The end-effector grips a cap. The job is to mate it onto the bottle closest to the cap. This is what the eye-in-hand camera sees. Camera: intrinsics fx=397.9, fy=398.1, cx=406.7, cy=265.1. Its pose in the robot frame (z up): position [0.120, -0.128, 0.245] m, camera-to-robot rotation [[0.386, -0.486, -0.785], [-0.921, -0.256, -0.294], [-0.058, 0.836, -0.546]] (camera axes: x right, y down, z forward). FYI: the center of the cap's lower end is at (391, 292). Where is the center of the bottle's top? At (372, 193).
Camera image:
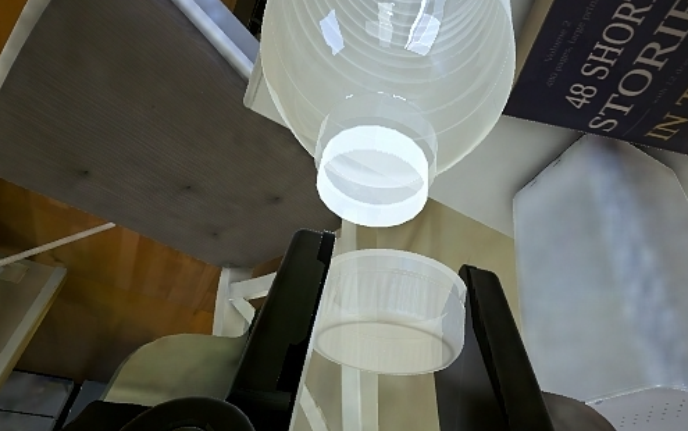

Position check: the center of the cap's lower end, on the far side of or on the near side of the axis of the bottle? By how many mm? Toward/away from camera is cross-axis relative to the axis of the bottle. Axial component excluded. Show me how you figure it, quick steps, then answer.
Leading end at (391, 292), bottle at (372, 193)
Gap along the axis ≈ 18.7 mm
Pushed straight on, it lands at (398, 214)
Its miss has a component of 18.0 px to the far side
Scale that way ≈ 3.29 px/mm
Offset = 18.0 / 3.29 = 5.5 mm
Answer: 5.5 mm to the far side
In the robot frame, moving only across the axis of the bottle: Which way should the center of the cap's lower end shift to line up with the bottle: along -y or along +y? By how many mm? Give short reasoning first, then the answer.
Move right ≈ -5.8 mm, along [0.27, -0.96, 0.00]
Move to the far side ≈ -5.5 mm, along [-0.96, -0.27, 0.00]
y: -5.8 × -0.96 + -5.5 × -0.27 = 7.1 mm
Answer: 7.1 mm +y
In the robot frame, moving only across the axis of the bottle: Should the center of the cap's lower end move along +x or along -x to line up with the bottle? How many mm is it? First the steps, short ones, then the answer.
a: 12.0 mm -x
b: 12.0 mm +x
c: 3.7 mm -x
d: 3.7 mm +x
Move right ≈ -5.8 mm, along [0.27, -0.96, 0.00]
Move to the far side ≈ -5.5 mm, along [-0.96, -0.27, 0.00]
x: -5.8 × 0.27 + -5.5 × -0.96 = 3.7 mm
Answer: d
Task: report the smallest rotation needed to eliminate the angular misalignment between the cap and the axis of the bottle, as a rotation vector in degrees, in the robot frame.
[1, 1, 0]
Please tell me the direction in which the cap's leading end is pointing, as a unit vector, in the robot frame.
[0.01, -0.02, -1.00]
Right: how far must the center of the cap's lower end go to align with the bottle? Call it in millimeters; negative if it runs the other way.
-5.8
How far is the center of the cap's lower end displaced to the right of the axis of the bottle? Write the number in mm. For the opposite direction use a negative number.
5.8
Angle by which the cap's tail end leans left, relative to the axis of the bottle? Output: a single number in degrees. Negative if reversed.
1
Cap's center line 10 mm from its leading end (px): (385, 343)
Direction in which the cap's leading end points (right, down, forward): [0.08, -0.83, 0.54]
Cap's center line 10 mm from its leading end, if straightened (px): (386, 343)
